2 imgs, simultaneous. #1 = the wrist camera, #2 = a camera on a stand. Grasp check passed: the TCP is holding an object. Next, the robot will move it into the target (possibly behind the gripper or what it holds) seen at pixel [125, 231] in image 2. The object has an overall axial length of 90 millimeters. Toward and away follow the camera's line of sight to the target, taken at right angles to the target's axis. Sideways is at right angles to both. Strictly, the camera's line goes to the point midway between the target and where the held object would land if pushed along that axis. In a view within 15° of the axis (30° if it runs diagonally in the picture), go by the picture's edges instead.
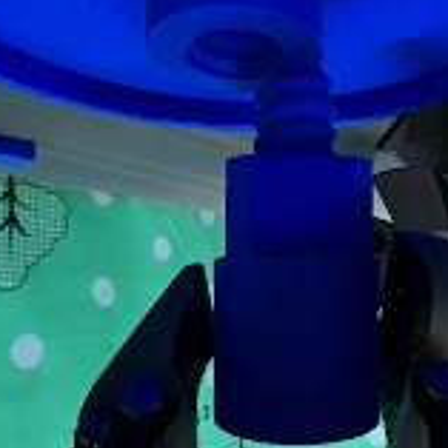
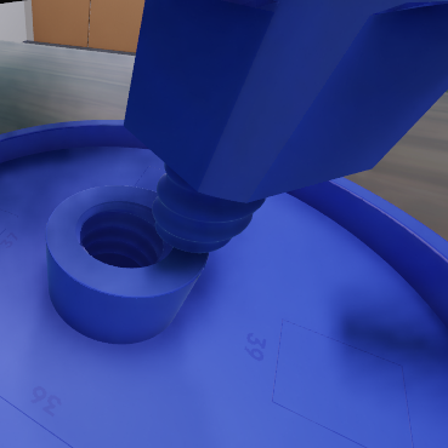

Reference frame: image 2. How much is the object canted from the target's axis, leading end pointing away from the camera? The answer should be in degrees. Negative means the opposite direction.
0
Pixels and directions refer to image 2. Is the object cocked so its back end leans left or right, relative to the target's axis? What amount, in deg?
1 deg right
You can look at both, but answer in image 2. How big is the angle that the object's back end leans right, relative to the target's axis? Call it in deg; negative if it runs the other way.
+1
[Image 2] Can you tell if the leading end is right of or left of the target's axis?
Right
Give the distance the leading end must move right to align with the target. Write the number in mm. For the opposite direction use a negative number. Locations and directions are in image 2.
-15.4
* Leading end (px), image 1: (294, 74)
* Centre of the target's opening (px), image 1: (236, 58)
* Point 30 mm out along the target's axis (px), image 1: (236, 177)
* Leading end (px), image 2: (188, 231)
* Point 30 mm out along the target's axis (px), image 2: (150, 121)
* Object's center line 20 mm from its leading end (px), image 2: (221, 164)
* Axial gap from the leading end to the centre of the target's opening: 0.7 mm
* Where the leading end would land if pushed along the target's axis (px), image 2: (187, 233)
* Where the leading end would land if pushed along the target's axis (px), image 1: (294, 71)
